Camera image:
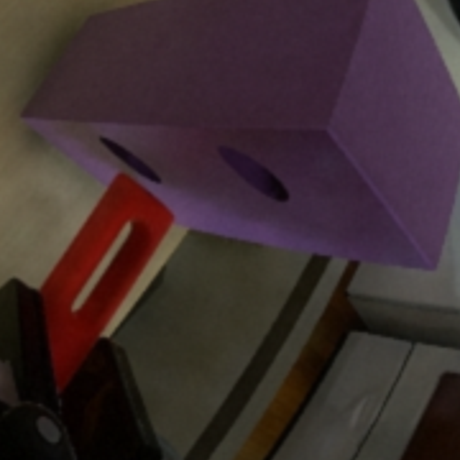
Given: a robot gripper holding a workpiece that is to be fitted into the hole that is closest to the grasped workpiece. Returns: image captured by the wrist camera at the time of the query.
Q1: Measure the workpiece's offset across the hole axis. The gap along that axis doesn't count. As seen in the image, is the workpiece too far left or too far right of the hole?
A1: Too far right

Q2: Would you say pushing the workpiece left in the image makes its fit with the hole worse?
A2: No

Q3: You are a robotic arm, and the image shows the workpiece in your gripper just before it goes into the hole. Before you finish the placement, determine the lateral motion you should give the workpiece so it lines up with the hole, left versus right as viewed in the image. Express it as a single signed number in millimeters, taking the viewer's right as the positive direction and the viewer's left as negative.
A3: -8.3 mm

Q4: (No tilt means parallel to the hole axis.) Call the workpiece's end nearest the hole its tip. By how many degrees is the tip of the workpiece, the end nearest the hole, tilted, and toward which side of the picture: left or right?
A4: 4° to the right

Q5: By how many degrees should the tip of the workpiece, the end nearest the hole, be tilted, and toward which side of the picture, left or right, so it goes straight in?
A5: 4° to the left
